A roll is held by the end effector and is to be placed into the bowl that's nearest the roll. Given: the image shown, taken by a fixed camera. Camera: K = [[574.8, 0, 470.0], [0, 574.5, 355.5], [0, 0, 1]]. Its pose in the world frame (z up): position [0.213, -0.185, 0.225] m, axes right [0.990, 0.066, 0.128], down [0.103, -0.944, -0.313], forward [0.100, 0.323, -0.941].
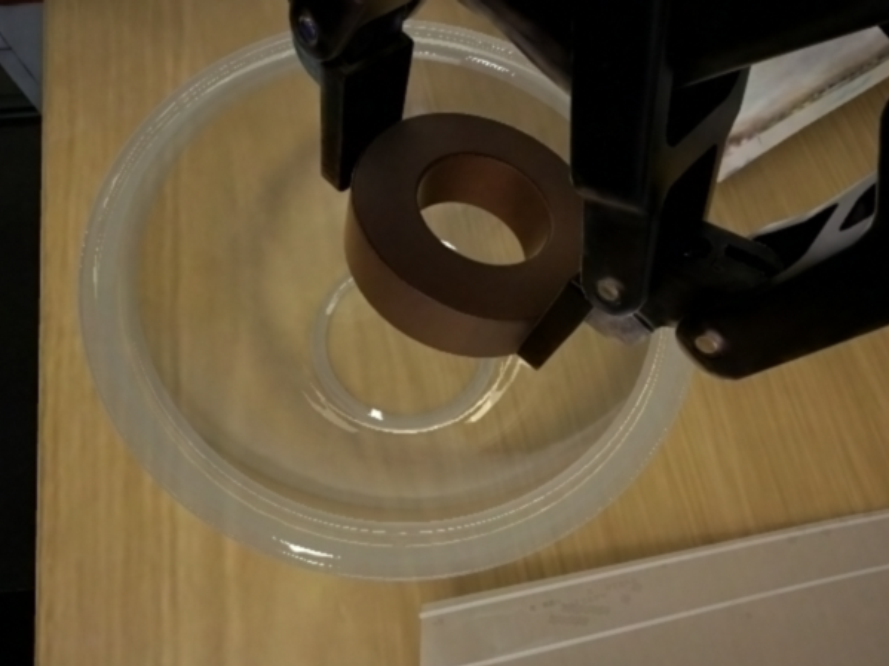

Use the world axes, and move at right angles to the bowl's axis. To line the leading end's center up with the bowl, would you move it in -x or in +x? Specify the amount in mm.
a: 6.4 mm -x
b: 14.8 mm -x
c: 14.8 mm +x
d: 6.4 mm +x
b

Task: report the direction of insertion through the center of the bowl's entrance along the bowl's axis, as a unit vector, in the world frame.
[0.00, 0.00, -1.00]

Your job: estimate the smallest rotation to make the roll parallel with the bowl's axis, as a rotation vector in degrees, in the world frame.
[10, -9, 0]

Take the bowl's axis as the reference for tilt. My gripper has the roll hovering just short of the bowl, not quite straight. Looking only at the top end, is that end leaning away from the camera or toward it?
Away from the camera.

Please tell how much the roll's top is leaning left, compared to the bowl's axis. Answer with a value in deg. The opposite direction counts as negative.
-8

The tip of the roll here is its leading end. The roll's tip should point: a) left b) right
b

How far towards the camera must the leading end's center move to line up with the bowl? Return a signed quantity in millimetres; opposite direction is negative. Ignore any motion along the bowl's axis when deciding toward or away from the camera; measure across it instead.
-3.2

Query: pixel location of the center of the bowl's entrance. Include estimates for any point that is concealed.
(411, 251)

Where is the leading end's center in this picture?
(465, 252)

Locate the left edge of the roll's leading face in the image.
(344, 220)

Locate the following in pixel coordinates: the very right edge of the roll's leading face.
(576, 282)

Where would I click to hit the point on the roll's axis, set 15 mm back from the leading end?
(481, 216)

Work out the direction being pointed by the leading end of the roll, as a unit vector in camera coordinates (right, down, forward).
[-0.28, 0.45, 0.84]

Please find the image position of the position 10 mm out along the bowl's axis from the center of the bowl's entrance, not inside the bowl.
(412, 233)

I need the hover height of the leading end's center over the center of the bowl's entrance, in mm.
10.0 mm
